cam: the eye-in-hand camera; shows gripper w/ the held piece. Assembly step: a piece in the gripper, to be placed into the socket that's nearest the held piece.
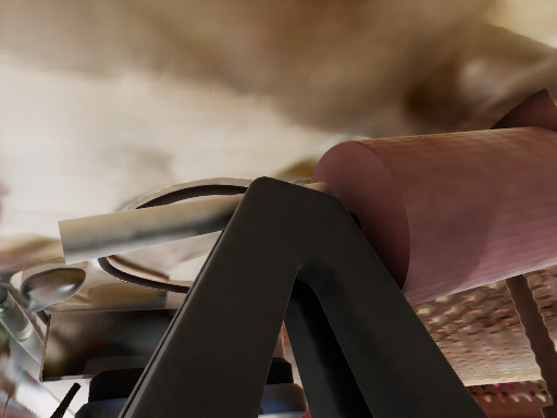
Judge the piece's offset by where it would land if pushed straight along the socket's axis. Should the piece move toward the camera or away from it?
toward
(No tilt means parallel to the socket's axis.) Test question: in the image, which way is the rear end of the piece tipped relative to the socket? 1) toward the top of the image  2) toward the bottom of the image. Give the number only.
2
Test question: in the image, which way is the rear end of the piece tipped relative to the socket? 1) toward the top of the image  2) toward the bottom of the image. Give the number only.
2
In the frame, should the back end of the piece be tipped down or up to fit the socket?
up
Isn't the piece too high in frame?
Yes
